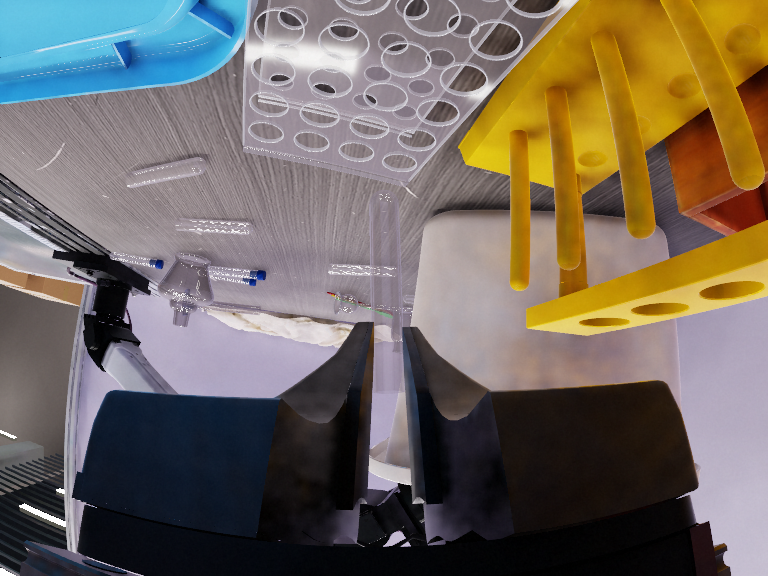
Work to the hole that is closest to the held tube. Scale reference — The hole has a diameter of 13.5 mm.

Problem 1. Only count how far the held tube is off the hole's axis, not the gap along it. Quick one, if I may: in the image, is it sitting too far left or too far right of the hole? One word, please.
left
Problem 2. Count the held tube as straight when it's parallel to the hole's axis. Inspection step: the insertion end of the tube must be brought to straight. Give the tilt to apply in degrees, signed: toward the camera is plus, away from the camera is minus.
-4°
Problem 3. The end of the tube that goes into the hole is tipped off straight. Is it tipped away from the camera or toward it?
toward
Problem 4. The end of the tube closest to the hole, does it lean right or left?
It leans left.
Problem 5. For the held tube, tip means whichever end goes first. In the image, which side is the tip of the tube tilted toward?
Left
